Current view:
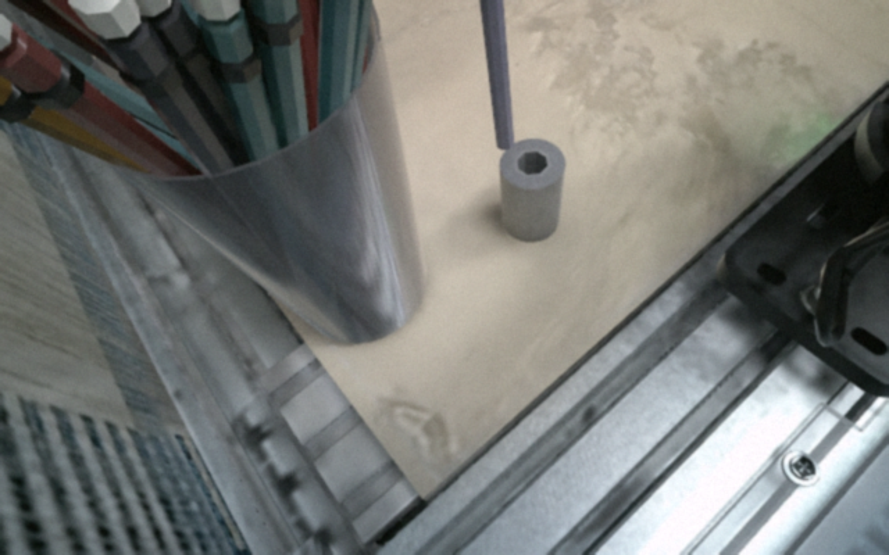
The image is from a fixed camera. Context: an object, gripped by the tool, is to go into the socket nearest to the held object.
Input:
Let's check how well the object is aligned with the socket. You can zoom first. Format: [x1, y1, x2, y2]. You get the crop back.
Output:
[430, 90, 580, 240]
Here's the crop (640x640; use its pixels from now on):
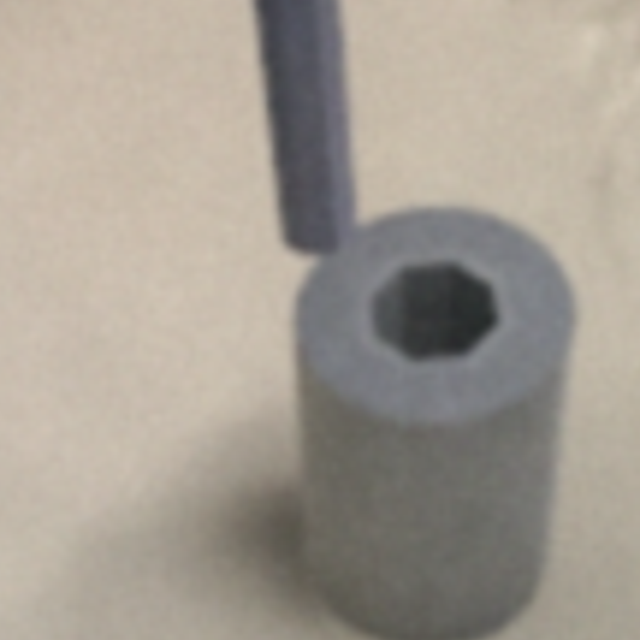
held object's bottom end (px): (319, 233)
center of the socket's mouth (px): (433, 310)
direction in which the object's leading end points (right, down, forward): [0.17, 0.51, 0.84]
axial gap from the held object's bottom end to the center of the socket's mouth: 15.8 mm
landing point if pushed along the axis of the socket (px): (323, 347)
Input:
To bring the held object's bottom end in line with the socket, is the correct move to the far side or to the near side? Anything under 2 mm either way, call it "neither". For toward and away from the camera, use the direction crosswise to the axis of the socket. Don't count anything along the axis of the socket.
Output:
far side
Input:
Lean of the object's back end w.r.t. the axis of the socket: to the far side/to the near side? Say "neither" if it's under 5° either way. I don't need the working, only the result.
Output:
neither
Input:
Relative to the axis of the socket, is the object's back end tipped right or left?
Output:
left
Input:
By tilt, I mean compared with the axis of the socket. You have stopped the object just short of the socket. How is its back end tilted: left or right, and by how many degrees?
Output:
Left, 3°
